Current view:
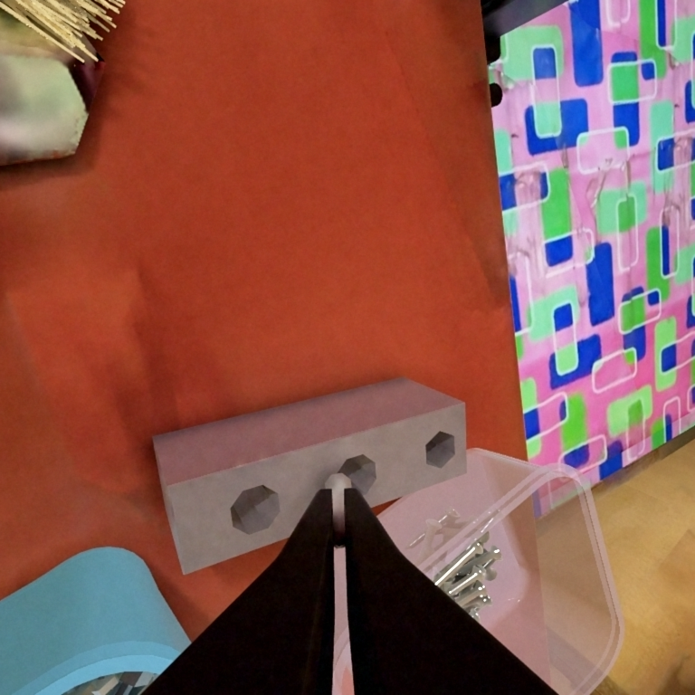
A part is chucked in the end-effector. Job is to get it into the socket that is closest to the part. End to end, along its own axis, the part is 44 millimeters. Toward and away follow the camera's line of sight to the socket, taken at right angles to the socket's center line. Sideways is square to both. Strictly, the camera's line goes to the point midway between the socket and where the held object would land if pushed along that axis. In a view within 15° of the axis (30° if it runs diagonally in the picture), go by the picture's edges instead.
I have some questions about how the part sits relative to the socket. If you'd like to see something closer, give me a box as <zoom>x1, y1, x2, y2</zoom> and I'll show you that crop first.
<zoom>240, 350, 460, 570</zoom>
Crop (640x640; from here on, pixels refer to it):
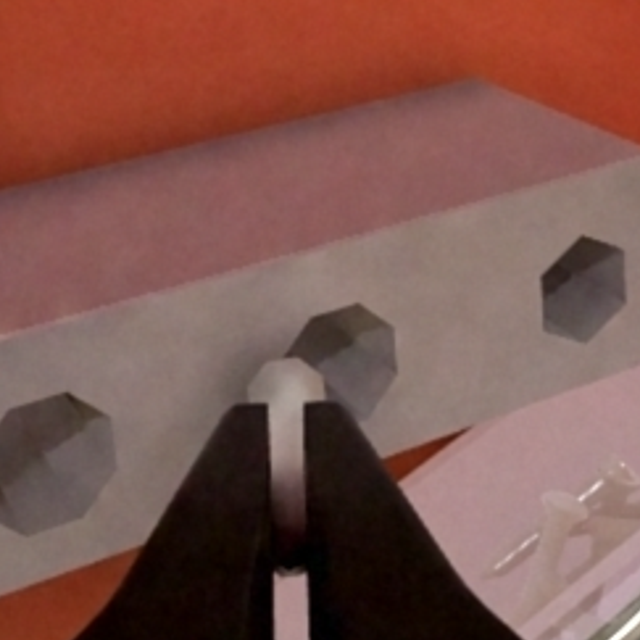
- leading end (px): (287, 394)
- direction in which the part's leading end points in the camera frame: [-0.02, 0.02, 1.00]
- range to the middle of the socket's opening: 15.1 cm
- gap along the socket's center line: 2.7 mm
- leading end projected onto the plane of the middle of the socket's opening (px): (275, 383)
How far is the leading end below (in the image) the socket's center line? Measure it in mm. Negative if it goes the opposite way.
5.3
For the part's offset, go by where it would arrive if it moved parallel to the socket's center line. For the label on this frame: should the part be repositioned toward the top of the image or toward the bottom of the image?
Top
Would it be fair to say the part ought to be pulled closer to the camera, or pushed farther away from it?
pushed
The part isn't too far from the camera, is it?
No, it isn't.
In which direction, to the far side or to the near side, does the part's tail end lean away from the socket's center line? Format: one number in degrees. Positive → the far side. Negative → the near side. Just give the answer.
-27
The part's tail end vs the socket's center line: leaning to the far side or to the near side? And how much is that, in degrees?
27 degrees to the near side
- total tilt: 28 degrees
